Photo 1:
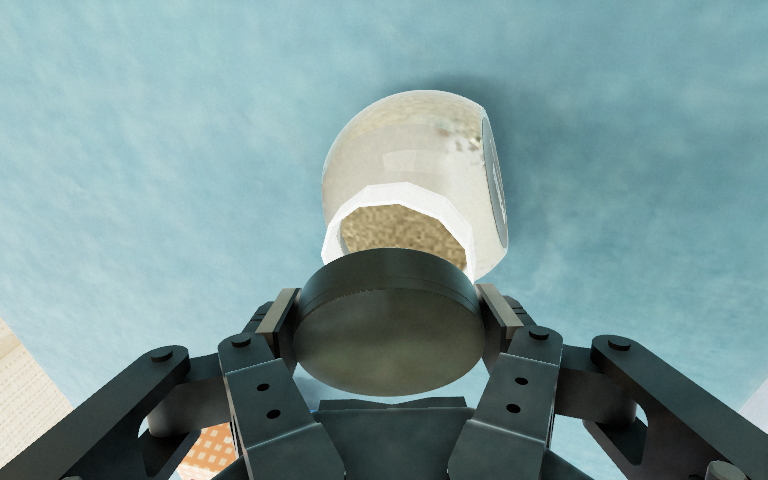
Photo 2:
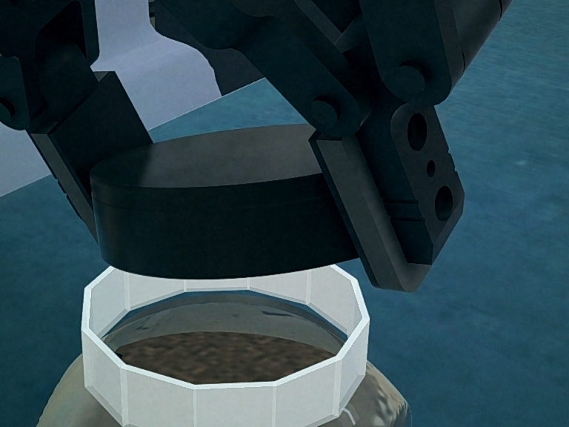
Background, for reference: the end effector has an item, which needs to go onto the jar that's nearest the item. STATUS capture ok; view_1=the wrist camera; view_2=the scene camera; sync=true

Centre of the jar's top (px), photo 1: (394, 268)
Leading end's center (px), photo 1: (388, 311)
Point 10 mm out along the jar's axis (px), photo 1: (388, 285)
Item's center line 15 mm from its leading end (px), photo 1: (389, 346)
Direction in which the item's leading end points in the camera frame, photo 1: [-0.01, -0.67, 0.74]
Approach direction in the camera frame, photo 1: [0.24, -0.56, 0.80]
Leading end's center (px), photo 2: (259, 232)
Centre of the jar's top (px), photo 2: (225, 303)
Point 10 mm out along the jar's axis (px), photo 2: (225, 260)
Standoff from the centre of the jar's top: 11.3 mm
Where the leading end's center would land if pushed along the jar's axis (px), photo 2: (258, 280)
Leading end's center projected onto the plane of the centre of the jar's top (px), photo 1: (395, 290)

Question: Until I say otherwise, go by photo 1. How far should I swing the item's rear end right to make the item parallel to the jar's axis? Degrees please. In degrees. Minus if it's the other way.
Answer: -16

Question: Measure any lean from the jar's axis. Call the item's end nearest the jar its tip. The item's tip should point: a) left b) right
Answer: b

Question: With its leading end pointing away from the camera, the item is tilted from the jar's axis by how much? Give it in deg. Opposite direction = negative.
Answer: -4

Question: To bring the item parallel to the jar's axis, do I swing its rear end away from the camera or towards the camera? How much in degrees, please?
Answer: Towards, 4°

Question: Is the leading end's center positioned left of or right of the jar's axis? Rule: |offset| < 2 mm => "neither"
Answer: Right

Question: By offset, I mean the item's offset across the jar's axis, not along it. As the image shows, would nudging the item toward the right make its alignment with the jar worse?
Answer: Yes

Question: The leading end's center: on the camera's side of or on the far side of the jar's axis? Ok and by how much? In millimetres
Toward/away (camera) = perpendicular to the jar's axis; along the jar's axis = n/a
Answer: Far side, 10.9 mm
